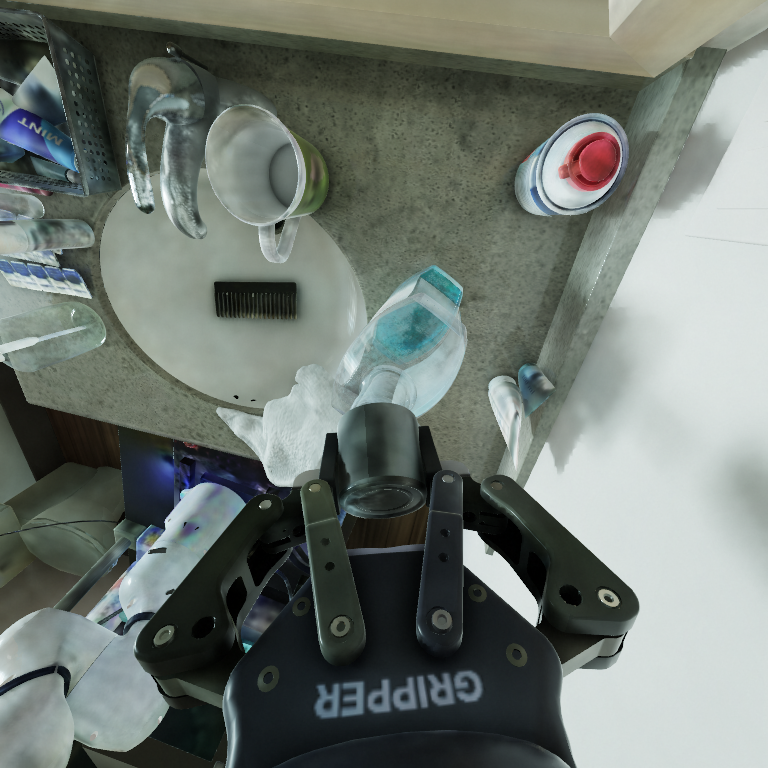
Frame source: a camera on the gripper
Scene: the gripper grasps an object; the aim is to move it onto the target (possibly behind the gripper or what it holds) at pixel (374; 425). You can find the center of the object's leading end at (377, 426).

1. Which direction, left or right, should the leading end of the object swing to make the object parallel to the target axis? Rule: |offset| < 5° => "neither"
Right

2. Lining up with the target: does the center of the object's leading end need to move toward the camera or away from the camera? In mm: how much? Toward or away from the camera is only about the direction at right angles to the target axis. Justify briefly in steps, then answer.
Leading end at (377, 426), target at (374, 425)
Gap along the axis ≈ 23.2 mm
Pushed straight on, it lands at (385, 405)
Its miss has a component of 22.8 px toward the camera
Scale that way ≈ 1.38 px/mm
Offset = 22.8 / 1.38 = 16.5 mm
=> 16.5 mm away

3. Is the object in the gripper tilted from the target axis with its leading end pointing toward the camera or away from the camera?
Toward

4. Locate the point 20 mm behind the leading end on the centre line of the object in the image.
(380, 459)

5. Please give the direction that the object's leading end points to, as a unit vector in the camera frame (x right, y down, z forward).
[-0.08, -0.74, 0.67]
